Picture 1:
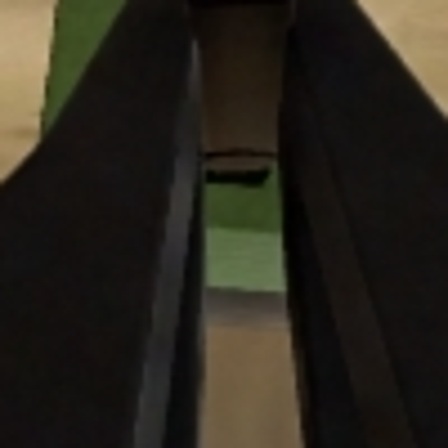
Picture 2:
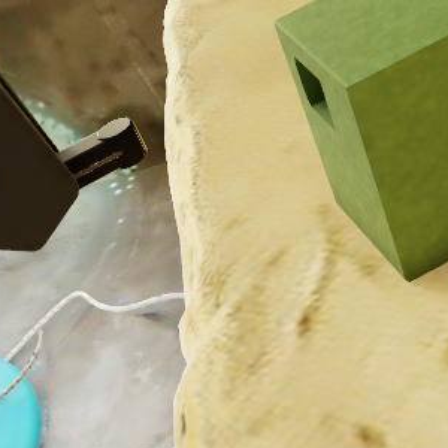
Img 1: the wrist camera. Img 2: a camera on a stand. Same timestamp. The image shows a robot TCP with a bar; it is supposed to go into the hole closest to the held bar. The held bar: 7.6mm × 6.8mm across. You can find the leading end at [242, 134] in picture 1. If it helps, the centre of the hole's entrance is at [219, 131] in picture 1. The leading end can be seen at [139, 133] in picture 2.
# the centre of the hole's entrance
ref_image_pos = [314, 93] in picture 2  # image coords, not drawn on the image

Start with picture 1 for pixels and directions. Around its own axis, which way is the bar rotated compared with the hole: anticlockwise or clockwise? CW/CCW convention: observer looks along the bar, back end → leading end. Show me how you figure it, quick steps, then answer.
Across its leading end, its midline runs from [204, 135] to [281, 133]
Matched to the hole, that would run from [204, 131] to [281, 137]
So it's rolled about 6° anticlockwise
So: Anticlockwise
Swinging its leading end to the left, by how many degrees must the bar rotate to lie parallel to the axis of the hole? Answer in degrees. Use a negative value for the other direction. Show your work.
Leading end at [242, 134]
30 mm back along its center line: [240, 34]
If it were straight, that would be at [242, 39]
The difference has a component of 1.9 px to the left
At about 14.05 px/mm, that's 1.9 / 14.05 = 0.1 mm
Its back end leans asin(0.1 / 30) = 0° that way
So: 0
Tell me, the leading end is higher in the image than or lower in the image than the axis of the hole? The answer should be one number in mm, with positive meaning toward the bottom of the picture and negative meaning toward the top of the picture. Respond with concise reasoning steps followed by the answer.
Leading end at [242, 134], hole at [219, 131]
Gap along the axis ≈ 32.0 mm
Pushed straight in, it lands at [243, 200]
Its miss has a component of 68.9 px toward the bottom of the picture
Scale that way ≈ 9.13 px/mm
Offset = 68.9 / 9.13 = 7.5 mm
So: 7.5
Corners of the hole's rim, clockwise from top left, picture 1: [169, 76], [278, 85], [271, 188], [159, 179]
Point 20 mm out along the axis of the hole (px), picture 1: [216, 85]
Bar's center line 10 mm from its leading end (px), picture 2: [90, 159]
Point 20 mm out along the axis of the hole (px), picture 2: [217, 142]
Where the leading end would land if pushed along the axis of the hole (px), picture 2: [295, 53]
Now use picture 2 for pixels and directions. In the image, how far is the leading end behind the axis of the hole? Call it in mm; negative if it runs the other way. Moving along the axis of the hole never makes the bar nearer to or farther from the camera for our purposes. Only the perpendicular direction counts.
-1.0
